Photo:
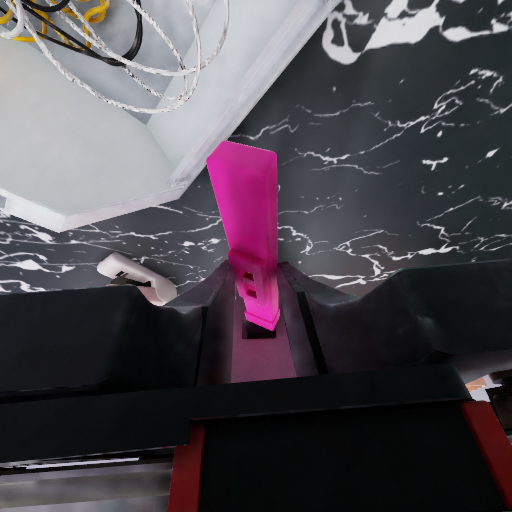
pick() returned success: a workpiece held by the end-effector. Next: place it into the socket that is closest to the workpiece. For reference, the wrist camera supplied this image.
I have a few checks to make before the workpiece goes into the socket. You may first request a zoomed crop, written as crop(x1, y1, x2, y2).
crop(190, 240, 320, 370)
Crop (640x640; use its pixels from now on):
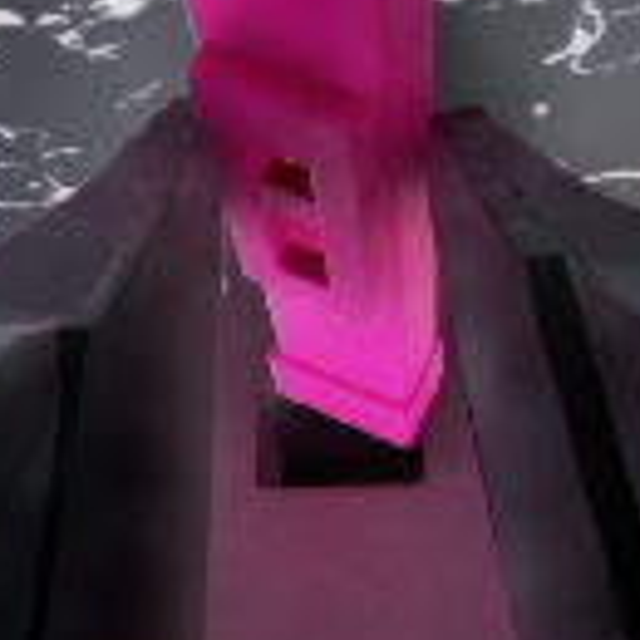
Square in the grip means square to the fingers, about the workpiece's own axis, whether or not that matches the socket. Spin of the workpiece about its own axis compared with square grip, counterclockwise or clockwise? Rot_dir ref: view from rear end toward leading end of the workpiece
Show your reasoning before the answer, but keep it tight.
Across its leading end, its midline runs from [294, 353] to [426, 410]
Square in the fingers, that would run from [287, 388] to [431, 375]
So it's rolled about 29° clockwise
So: Clockwise
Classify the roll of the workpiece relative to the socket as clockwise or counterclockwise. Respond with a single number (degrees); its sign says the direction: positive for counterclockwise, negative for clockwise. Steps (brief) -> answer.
Across its leading end, its midline runs from [294, 353] to [426, 410]
Matched to the socket, that would run from [287, 383] to [432, 380]
So it's rolled about 25° clockwise
So: -25
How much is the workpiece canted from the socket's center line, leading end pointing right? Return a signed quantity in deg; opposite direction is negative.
-1
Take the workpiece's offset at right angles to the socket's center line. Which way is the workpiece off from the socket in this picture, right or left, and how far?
Right, 4.9 mm
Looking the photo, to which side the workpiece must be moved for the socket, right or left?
Left
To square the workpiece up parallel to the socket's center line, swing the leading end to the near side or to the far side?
Near side
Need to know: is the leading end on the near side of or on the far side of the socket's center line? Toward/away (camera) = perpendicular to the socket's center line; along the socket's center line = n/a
Far side
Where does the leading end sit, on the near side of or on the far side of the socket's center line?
Far side
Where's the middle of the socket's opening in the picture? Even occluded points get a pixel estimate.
[338, 431]
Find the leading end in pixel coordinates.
[359, 381]
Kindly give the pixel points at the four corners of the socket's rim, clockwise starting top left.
[258, 382], [420, 376], [424, 484], [253, 489]
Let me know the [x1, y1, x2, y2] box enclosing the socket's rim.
[253, 376, 424, 489]
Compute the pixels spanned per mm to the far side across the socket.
5.6
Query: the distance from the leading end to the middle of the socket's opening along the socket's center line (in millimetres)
7.7
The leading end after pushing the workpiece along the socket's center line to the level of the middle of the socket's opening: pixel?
[363, 402]
